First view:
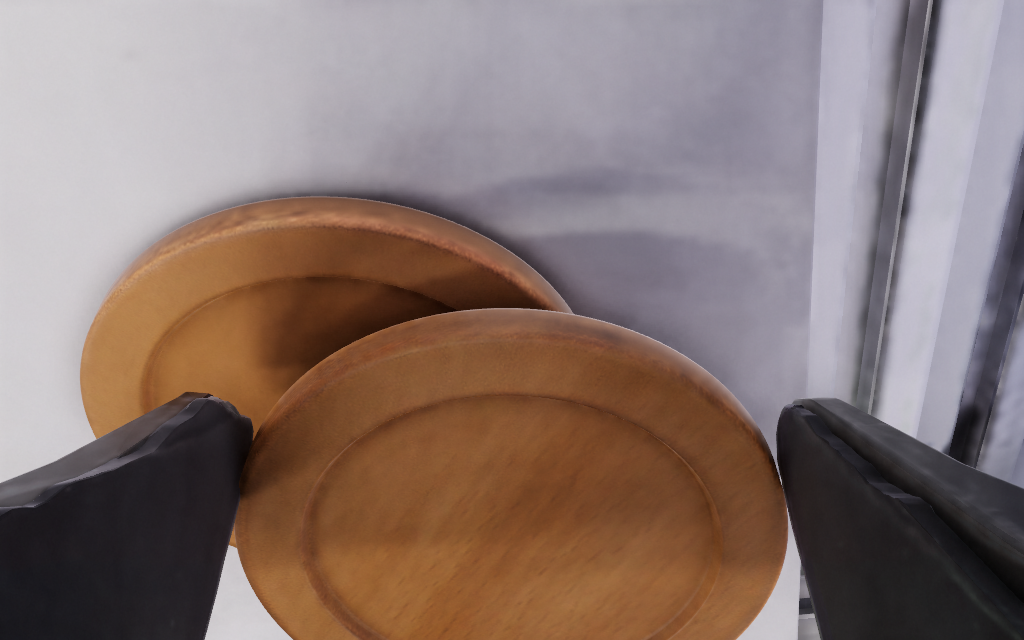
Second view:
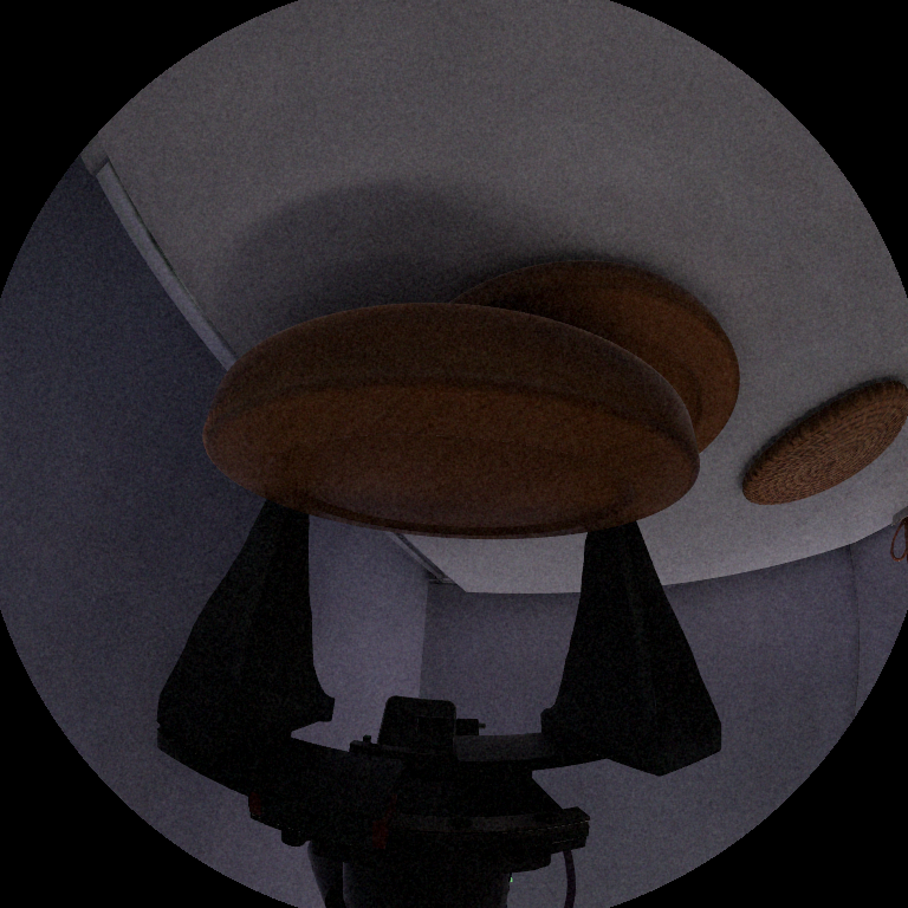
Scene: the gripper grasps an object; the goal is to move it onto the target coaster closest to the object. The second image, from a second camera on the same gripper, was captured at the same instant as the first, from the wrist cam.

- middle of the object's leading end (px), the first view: (511, 523)
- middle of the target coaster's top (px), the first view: (345, 428)
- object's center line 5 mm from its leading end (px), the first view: (511, 546)
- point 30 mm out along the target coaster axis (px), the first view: (322, 574)
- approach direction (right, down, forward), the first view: [-0.01, -0.67, 0.74]
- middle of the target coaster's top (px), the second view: (571, 437)
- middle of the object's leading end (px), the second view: (451, 473)
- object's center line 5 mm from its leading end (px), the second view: (449, 497)
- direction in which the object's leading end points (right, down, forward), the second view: [0.06, -0.93, 0.37]
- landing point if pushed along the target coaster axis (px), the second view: (456, 410)
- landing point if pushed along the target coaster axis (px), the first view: (510, 452)
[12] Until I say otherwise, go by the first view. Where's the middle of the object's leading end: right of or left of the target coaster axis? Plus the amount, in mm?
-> right, 30 mm
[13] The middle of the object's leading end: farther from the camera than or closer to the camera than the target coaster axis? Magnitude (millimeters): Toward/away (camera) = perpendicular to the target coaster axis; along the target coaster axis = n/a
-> farther, 4 mm
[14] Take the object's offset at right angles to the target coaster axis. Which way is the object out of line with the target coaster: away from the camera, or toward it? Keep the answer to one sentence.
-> It is out of line away from the camera.
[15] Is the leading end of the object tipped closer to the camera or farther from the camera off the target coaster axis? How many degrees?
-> farther, 7 degrees
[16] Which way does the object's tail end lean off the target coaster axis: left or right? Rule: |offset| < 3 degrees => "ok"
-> ok
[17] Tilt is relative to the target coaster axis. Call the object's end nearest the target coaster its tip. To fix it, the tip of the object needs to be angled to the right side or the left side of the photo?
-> It needs to be angled to the left side.
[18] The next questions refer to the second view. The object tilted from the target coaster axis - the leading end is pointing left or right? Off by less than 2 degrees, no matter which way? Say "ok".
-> ok
